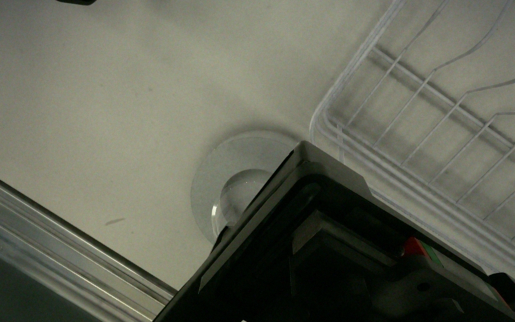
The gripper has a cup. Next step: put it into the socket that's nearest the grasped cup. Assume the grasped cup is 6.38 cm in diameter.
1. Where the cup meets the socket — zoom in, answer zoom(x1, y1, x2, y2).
zoom(170, 150, 320, 300)
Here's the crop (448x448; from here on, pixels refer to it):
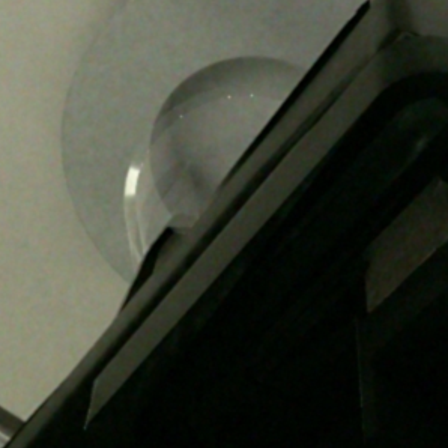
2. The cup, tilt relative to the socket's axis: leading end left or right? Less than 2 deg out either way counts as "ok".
Left
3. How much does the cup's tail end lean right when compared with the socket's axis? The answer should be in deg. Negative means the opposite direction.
12
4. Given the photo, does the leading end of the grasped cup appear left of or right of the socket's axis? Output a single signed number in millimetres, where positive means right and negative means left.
-0.4
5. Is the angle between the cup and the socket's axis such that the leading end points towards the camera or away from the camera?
Away
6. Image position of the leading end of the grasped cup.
(244, 198)
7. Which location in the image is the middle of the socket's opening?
(257, 161)
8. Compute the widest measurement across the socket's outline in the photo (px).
220 px
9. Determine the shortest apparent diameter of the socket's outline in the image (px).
201 px
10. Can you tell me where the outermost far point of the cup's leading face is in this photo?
(215, 303)
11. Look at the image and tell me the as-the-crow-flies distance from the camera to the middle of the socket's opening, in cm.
26.0 cm
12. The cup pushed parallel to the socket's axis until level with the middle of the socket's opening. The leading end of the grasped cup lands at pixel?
(255, 161)
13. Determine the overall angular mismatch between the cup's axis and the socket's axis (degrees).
13 deg
